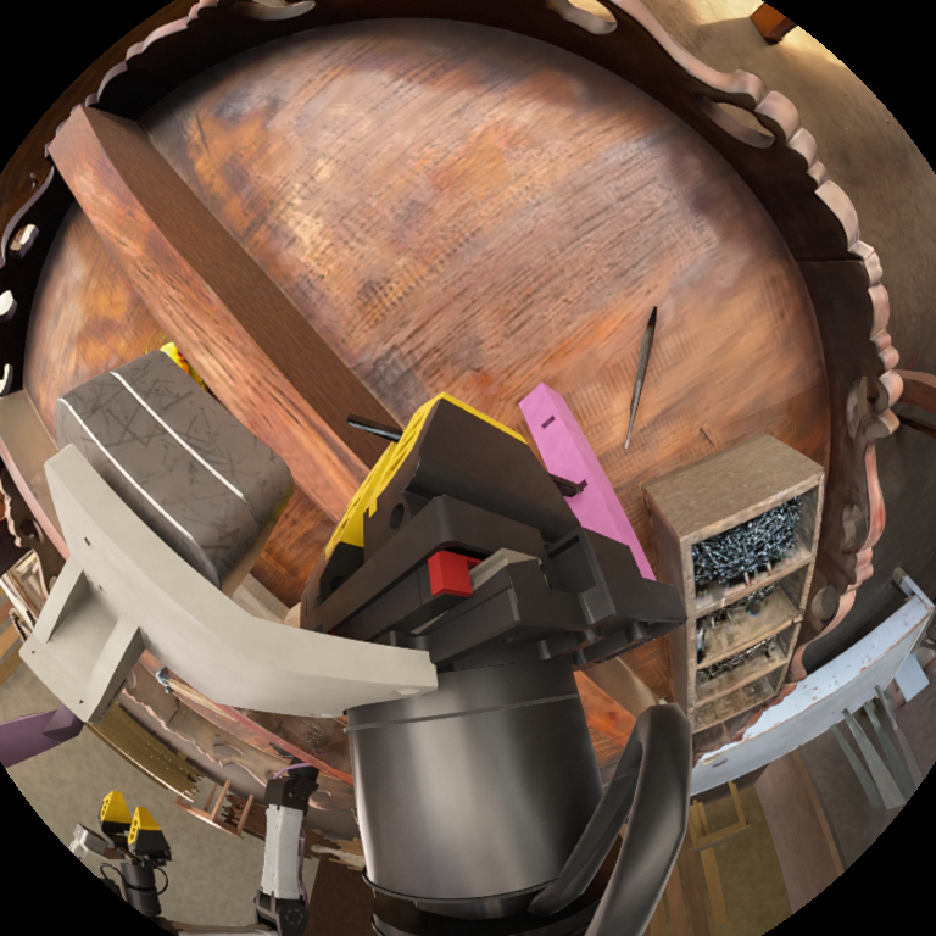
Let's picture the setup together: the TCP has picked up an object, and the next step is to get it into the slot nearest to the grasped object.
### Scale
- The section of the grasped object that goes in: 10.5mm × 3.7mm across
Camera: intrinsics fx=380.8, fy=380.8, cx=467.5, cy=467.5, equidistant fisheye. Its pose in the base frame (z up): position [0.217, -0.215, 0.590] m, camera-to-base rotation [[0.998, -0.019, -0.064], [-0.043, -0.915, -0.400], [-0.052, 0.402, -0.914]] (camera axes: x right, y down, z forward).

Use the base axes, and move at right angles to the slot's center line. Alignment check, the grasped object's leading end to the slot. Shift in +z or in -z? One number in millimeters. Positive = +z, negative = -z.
-1.3
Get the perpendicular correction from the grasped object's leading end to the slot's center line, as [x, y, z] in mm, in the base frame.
[0.9, 2.1, -1.3]
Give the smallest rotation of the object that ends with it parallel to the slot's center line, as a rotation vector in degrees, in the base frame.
[-6, -4, -3]
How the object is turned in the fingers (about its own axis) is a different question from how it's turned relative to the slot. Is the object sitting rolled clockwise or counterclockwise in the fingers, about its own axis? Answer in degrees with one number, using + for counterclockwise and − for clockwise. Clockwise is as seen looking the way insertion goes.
-8
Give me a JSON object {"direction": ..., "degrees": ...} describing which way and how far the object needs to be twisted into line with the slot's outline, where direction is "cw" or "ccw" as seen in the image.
{"direction": "ccw", "degrees": 8}
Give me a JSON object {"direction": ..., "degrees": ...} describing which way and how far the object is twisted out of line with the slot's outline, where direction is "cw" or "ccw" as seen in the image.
{"direction": "cw", "degrees": 8}
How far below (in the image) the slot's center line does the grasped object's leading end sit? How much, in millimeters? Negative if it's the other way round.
+2.6
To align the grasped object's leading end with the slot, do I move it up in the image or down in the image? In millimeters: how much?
Up, 2.6 mm
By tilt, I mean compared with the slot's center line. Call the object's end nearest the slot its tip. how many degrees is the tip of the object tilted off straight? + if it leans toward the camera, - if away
-5°
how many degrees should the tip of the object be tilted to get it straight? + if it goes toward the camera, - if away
+5°
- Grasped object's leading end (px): [576, 491]
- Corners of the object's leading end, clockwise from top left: [569, 492], [582, 485], [584, 490], [571, 497]
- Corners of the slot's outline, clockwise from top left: [570, 490], [585, 478], [588, 485], [572, 496]
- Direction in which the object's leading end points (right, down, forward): [0.74, 0.20, 0.64]
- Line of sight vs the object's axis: 33°
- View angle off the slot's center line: 38°
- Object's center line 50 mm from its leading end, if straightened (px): [519, 462]
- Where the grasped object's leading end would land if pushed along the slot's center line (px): [577, 491]
